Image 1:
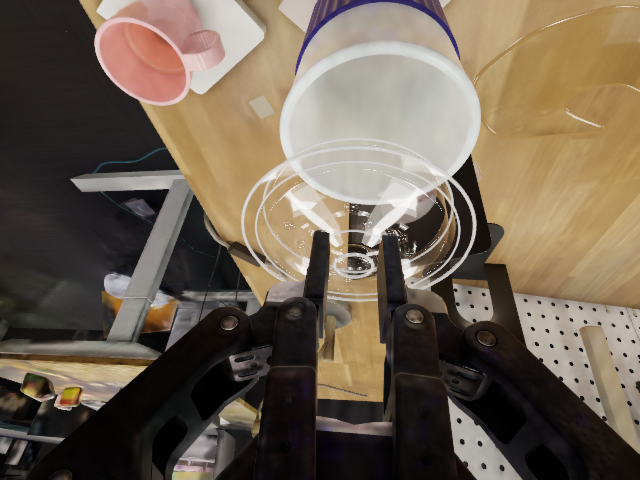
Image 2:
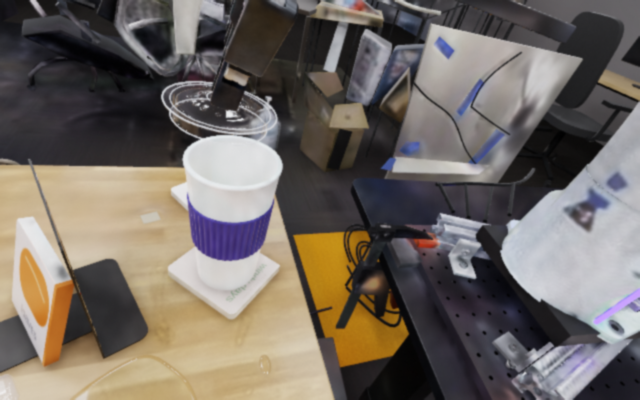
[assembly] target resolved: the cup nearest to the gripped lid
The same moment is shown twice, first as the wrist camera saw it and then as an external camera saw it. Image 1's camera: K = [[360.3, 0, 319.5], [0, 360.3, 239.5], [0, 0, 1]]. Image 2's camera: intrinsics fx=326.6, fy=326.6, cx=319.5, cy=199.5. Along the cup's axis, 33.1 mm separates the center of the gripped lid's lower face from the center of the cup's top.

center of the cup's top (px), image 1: (376, 142)
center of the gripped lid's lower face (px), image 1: (355, 216)
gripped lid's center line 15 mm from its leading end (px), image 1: (354, 242)
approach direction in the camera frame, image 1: [0.07, -0.82, 0.57]
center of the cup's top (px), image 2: (234, 158)
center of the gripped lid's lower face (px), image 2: (220, 120)
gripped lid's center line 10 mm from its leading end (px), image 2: (222, 110)
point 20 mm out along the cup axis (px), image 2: (236, 140)
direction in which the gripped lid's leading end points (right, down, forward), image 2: [-0.30, 0.77, 0.57]
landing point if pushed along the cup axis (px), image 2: (219, 152)
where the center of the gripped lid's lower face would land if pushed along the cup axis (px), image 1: (356, 164)
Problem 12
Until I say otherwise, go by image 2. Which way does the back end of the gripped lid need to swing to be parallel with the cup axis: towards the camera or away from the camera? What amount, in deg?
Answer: 1° towards
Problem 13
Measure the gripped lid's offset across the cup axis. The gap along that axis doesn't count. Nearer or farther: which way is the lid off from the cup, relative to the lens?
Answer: Farther
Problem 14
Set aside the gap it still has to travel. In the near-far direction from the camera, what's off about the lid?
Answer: It's too far from the camera.
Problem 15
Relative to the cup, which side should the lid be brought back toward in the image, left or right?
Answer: Right
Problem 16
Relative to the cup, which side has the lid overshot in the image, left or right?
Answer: Left
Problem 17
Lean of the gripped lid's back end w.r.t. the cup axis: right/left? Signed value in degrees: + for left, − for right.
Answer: -5
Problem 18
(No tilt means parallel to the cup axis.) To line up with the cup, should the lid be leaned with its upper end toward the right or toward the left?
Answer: Its upper end should be leaned toward the left.
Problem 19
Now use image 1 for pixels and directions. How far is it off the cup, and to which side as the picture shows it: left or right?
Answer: 9 mm to the left
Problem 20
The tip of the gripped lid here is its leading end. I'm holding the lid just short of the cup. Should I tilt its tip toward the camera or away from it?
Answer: Toward the camera.
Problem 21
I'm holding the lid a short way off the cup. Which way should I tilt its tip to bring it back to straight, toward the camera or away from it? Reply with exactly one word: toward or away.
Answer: toward
